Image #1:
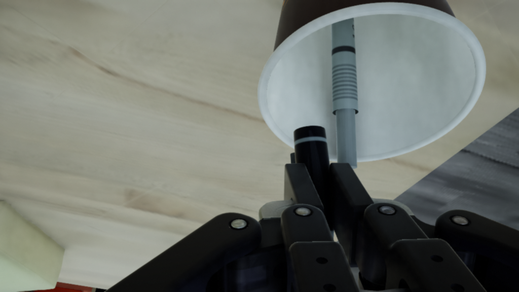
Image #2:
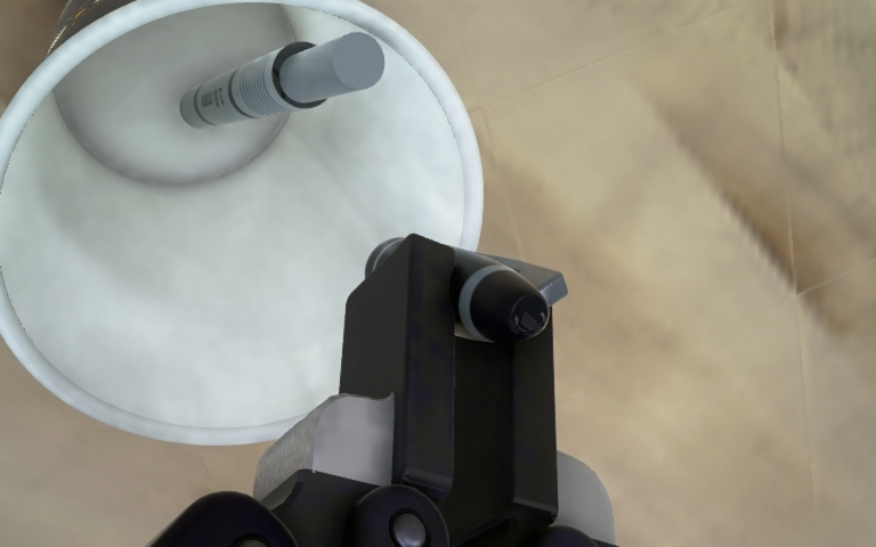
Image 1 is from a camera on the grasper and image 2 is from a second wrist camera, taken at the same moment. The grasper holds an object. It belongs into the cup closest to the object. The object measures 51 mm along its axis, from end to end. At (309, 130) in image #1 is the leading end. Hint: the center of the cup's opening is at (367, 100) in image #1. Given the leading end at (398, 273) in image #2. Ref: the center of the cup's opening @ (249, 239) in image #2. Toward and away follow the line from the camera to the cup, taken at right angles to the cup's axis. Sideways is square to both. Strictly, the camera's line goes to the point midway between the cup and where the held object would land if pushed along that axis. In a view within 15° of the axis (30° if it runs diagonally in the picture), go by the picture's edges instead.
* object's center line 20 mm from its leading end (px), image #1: (314, 179)
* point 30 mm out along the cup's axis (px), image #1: (377, 161)
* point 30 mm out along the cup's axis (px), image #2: (283, 324)
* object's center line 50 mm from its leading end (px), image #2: (528, 314)
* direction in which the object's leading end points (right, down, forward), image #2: [-0.37, -0.10, 0.92]
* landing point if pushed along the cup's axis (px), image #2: (380, 244)
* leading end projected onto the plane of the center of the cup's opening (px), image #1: (308, 108)
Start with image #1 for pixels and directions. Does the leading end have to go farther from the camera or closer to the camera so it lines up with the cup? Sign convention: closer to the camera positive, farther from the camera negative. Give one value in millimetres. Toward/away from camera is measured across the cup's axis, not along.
0.9
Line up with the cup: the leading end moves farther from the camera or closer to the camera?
closer
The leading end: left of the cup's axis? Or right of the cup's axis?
left
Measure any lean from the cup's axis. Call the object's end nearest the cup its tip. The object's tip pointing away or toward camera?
toward
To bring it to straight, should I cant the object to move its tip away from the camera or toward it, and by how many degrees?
Tip away from the camera, 20.9°
